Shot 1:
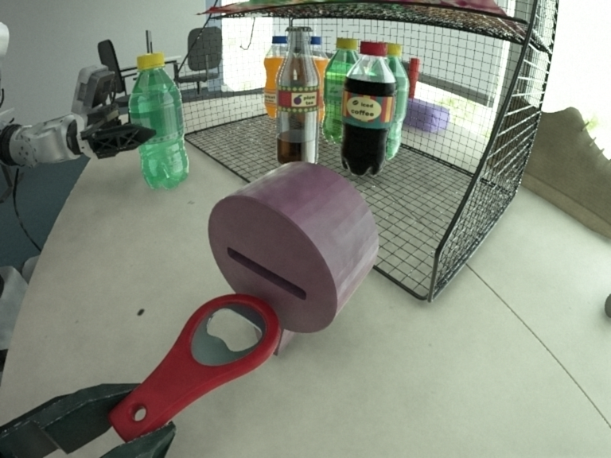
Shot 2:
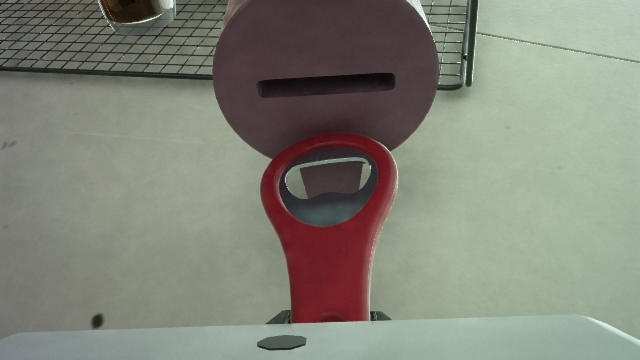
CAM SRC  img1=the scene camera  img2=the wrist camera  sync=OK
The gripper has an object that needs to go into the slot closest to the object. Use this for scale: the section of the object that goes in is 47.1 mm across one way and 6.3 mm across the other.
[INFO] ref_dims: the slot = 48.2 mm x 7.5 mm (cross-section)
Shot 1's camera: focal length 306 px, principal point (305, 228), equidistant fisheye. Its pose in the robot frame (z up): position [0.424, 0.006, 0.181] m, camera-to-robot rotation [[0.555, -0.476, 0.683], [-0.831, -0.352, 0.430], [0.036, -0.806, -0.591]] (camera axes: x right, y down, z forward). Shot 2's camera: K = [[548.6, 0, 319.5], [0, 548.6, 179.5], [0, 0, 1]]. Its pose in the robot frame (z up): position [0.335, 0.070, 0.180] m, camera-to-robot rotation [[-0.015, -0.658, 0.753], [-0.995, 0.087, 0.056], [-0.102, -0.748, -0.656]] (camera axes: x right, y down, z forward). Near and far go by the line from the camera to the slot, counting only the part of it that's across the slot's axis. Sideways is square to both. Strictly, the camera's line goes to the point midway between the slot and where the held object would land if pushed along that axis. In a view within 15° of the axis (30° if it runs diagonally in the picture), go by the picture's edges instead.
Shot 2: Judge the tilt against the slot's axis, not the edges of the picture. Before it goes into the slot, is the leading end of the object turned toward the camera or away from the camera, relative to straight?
toward

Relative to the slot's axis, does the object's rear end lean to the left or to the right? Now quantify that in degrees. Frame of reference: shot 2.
1° left

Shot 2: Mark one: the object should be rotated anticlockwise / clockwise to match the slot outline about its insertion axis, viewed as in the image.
clockwise

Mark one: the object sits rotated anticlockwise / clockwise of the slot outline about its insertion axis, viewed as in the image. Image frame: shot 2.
anticlockwise

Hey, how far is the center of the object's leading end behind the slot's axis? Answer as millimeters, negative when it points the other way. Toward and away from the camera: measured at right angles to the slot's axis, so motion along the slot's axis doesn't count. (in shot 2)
21.6

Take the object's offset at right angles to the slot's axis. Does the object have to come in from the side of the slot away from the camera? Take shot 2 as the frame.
Yes

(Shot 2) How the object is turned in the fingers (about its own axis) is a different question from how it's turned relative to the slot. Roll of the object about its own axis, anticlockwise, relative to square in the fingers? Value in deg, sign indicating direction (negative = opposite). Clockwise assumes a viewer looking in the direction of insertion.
6
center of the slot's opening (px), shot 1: (263, 272)
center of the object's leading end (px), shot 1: (262, 301)
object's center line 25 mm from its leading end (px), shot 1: (229, 332)
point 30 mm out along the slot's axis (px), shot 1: (218, 311)
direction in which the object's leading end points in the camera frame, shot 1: [0.57, -0.49, 0.66]
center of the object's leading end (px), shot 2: (327, 136)
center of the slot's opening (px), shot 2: (325, 85)
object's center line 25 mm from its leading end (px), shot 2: (328, 182)
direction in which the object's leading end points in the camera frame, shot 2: [0.00, -0.68, 0.73]
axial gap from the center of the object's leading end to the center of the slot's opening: 0.8 mm
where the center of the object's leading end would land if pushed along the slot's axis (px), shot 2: (327, 135)
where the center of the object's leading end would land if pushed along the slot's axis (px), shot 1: (263, 300)
